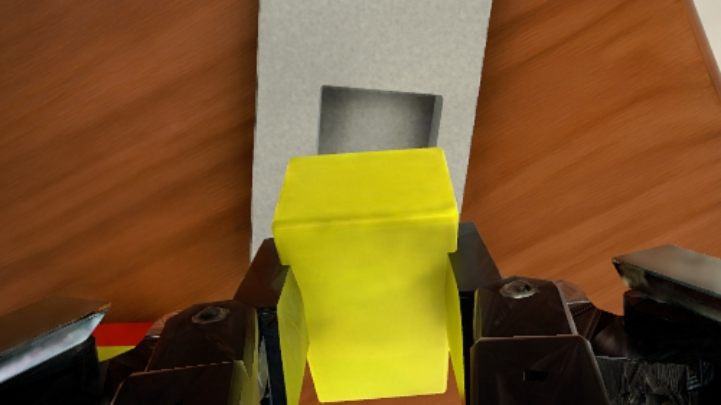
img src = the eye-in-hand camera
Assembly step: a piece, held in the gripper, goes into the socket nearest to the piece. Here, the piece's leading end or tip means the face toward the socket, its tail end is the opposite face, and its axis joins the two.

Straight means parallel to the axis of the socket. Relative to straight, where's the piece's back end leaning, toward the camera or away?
It's leaning away from the camera.

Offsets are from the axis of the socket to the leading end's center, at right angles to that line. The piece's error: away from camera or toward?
Toward the camera.

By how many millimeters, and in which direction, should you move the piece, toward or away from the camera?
5.5 mm away from the camera

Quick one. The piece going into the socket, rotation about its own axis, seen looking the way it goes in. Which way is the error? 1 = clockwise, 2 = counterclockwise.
2

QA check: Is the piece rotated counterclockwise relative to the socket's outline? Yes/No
Yes

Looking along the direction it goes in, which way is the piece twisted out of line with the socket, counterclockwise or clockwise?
It's twisted 9.1° counterclockwise out of line.
